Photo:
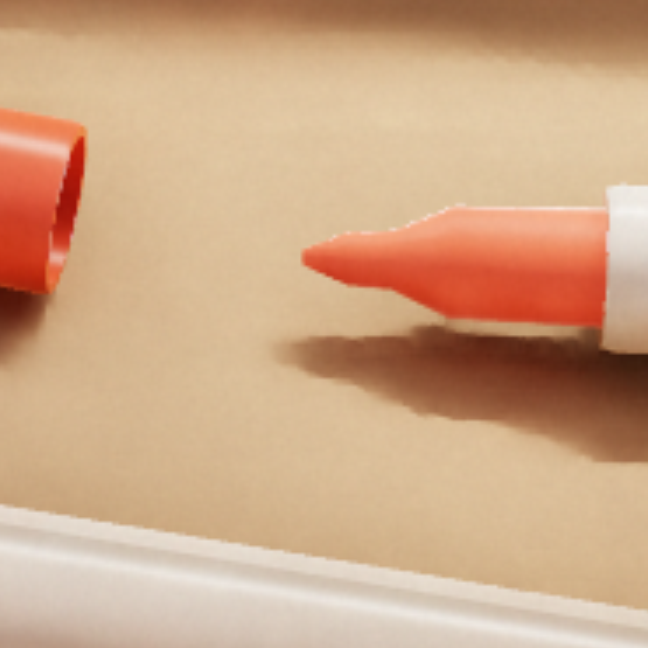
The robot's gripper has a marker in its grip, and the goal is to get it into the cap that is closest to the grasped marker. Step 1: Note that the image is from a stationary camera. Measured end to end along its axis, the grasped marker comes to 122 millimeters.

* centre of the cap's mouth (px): [66, 209]
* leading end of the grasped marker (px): [302, 257]
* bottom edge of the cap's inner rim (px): [51, 283]
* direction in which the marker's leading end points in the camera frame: [-1.00, -0.04, -0.05]
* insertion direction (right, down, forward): [-0.98, -0.20, 0.01]
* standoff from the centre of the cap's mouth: 1.60 cm
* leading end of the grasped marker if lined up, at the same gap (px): [301, 256]
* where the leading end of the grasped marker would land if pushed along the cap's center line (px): [67, 210]
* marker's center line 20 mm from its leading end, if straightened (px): [596, 315]

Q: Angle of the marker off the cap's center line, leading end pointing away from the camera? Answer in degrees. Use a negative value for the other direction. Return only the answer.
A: -4

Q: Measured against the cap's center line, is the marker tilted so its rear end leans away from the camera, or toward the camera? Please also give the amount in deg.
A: away, 4 deg

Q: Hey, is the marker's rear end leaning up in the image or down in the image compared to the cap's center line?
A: up

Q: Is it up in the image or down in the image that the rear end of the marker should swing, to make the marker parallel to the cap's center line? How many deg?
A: down, 9 deg
